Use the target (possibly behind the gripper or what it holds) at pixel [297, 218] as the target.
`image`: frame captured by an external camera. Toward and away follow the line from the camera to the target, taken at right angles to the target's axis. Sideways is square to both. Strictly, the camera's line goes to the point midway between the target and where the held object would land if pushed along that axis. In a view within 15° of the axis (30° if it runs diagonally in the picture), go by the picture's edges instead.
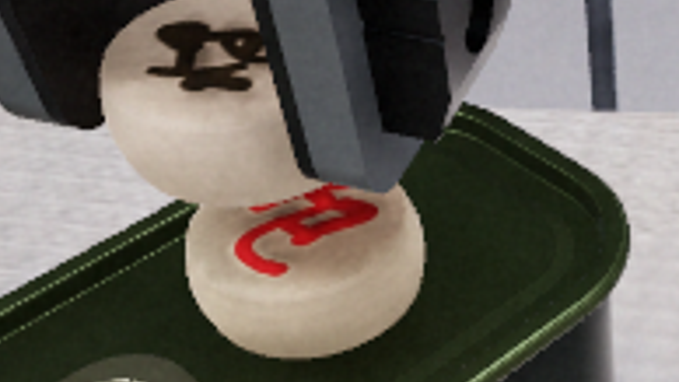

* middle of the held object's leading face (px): (256, 135)
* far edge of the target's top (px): (276, 153)
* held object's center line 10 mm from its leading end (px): (231, 46)
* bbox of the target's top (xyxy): [183, 149, 409, 295]
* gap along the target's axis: 12 mm
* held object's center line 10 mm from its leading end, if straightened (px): (228, 47)
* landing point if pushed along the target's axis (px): (285, 230)
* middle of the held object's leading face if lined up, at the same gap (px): (268, 123)

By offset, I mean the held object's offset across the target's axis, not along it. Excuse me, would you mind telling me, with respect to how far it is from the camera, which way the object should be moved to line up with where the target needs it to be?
Farther from the camera

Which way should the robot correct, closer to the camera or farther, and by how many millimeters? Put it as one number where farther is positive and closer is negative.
+2 mm

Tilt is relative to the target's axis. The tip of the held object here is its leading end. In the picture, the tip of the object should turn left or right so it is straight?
right

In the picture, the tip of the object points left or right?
left
